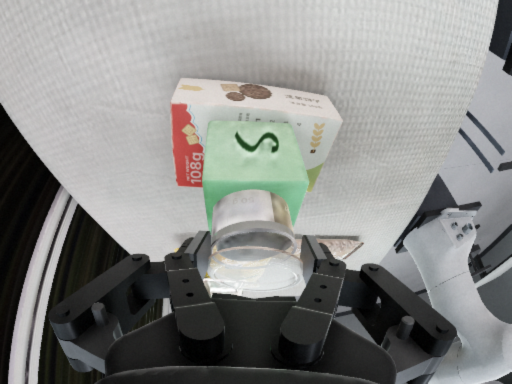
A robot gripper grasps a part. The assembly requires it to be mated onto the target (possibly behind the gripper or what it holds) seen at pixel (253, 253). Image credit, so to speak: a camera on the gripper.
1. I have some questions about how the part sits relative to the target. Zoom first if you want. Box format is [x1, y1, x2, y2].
[150, 160, 330, 340]
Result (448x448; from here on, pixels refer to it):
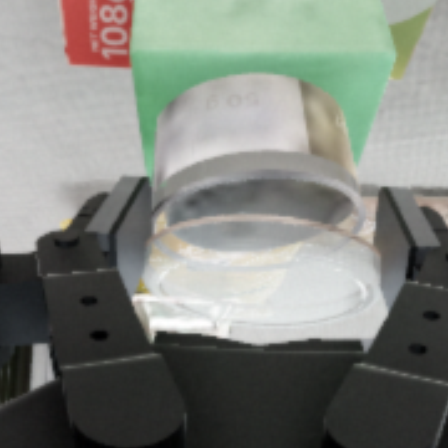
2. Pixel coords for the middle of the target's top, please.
[257, 232]
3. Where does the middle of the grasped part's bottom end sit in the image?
[263, 267]
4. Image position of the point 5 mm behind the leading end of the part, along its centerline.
[262, 285]
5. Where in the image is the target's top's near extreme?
[252, 175]
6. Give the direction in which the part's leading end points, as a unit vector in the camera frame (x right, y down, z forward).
[0.05, -0.77, 0.63]
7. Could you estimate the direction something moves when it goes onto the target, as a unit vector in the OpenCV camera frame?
[-0.08, -0.76, 0.64]
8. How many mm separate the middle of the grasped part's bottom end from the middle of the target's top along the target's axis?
10.7 mm
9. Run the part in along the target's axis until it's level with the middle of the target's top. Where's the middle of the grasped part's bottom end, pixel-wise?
[260, 231]
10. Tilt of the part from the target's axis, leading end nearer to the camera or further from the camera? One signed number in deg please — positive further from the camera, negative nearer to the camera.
-1
